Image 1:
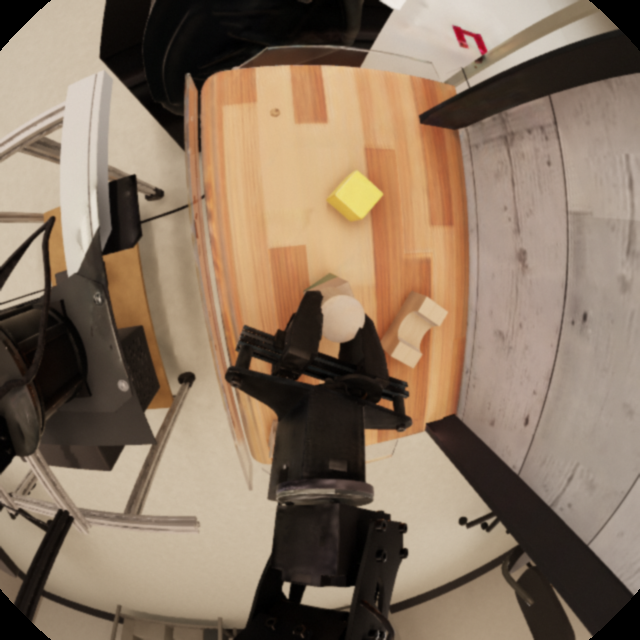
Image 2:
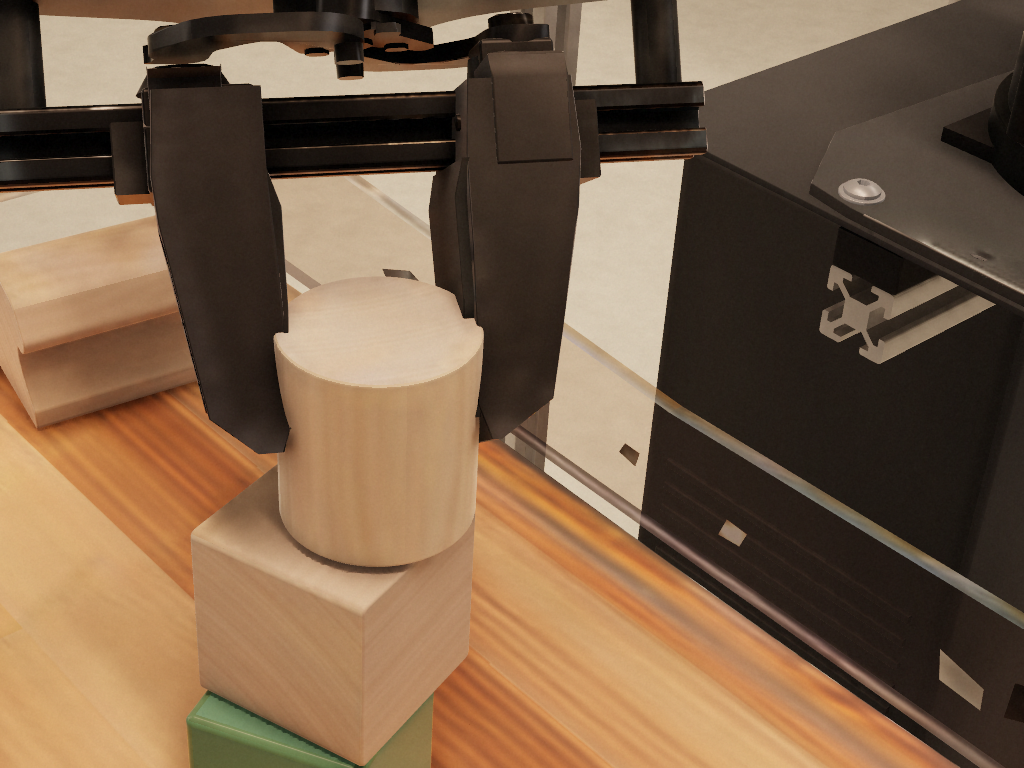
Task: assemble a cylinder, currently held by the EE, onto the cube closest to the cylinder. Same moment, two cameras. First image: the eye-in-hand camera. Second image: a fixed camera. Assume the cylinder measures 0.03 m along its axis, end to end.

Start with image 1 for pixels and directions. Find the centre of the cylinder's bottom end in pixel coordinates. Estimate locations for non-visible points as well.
(329, 307)
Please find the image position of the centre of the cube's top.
(337, 310)
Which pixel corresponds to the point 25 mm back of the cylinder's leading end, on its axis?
(339, 317)
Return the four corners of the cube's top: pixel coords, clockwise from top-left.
(308, 299), (348, 281), (364, 320), (326, 338)
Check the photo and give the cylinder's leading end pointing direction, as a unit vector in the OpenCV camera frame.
[-0.19, -0.26, 0.95]
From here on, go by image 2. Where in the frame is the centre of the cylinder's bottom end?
(377, 505)
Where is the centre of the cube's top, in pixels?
(335, 516)
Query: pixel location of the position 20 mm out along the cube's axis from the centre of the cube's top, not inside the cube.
(335, 400)
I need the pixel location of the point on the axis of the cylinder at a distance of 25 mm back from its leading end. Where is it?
(378, 358)
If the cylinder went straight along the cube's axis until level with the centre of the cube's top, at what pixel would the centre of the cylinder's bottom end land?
(377, 512)
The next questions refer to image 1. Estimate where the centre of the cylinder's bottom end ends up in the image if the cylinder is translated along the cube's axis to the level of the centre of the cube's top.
(329, 307)
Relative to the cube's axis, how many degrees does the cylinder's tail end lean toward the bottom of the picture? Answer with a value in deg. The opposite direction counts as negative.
-0.2
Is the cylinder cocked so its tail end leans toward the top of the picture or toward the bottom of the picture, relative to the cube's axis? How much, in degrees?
up, 0.2°
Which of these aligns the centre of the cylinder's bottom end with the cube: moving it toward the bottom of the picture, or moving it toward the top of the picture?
down
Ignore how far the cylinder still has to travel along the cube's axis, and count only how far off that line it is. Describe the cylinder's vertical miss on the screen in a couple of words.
Too far up
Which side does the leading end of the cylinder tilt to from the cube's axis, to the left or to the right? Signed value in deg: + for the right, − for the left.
-0.6
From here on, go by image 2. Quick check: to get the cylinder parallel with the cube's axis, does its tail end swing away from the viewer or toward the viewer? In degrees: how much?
away, 0.4°
